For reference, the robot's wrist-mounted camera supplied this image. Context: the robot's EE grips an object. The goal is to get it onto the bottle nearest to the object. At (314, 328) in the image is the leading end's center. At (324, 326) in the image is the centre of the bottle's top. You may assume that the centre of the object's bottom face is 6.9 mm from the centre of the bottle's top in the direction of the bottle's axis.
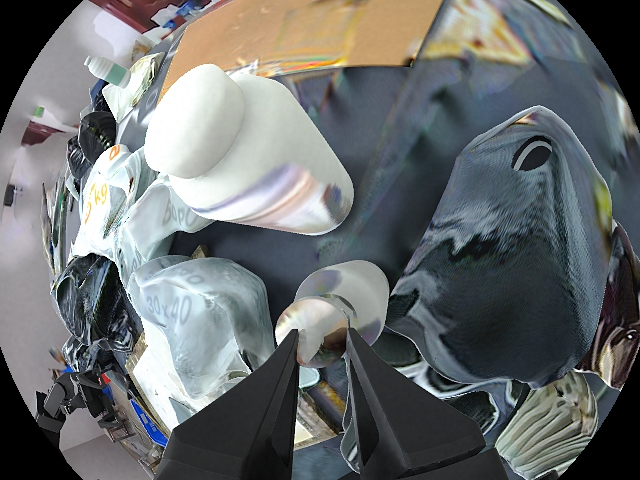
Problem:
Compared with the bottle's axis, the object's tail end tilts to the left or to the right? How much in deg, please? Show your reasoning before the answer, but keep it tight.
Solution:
Leading end at (314, 328)
30 mm back along its center line: (306, 349)
If it were straight, that would be at (291, 349)
The difference has a component of 14.5 px to the right
At about 2.18 px/mm, that's 14.5 / 2.18 = 6.7 mm
Its tail end leans asin(6.7 / 30) = 13° that way, so its leading end points to the left
Final answer: Right, 13°
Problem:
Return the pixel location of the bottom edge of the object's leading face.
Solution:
(314, 358)
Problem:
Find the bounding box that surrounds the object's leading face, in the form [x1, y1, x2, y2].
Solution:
[281, 295, 348, 358]
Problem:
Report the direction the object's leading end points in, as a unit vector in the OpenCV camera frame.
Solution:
[0.09, 0.07, 0.99]
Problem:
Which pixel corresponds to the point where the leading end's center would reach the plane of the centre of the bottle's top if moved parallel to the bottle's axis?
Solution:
(318, 324)
